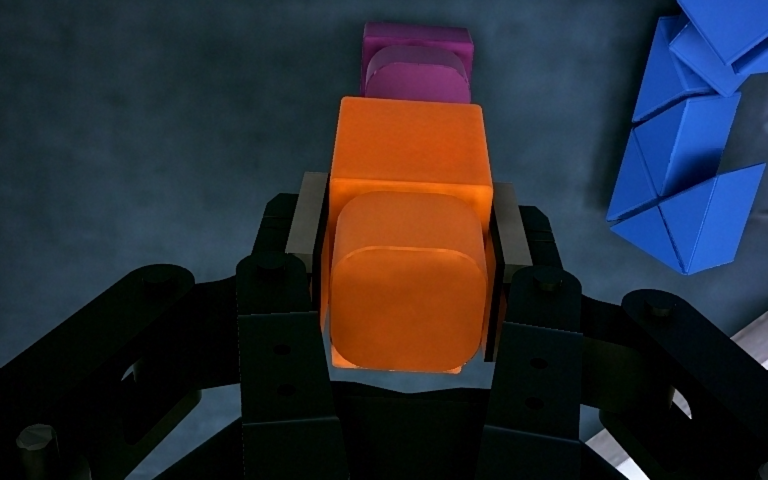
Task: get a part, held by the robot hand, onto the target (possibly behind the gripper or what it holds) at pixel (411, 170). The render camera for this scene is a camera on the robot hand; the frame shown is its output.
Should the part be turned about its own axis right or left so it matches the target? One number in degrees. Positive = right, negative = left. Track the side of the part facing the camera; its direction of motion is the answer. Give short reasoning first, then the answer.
Across its leading end, its midline runs from (338, 218) to (468, 224)
Matched to the target, that would run from (339, 216) to (468, 225)
So it's rolled about 1° left
Final answer: 1
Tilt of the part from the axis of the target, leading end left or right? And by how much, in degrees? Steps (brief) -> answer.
Leading end at (403, 221)
50 mm back along its center line: (403, 358)
If it were straight, that would be at (407, 330)
The difference has a component of 5.4 px left
At about 5.18 px/mm, that's 5.4 / 5.18 = 1.0 mm
Its back end leans asin(1.0 / 50) = 1° that way, so its leading end points right
Final answer: right, 1°
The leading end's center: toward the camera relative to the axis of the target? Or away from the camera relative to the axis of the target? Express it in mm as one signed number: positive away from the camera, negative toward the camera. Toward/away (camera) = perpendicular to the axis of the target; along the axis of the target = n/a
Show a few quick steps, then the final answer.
Leading end at (403, 221), target at (411, 170)
Gap along the axis ≈ 37.1 mm
Pushed straight on, it lands at (402, 164)
Its miss has a component of 6.1 px toward the camera
Scale that way ≈ 3.38 px/mm
Offset = 6.1 / 3.38 = 1.8 mm
Final answer: -1.8
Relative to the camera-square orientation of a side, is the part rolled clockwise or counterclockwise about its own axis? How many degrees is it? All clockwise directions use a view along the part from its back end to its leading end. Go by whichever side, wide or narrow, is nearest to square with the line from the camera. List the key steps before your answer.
Across its leading end, its midline runs from (338, 218) to (468, 224)
Square to the camera, that would run from (338, 220) to (468, 221)
So it's rolled about 3° clockwise
Final answer: clockwise, 3°
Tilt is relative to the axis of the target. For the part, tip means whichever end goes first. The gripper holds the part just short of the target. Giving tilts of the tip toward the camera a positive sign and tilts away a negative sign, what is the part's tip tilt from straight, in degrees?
+8°
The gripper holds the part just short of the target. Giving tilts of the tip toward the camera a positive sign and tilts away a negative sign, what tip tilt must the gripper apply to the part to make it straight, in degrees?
-8°
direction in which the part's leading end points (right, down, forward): [0.02, -0.55, 0.83]
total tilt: 8°
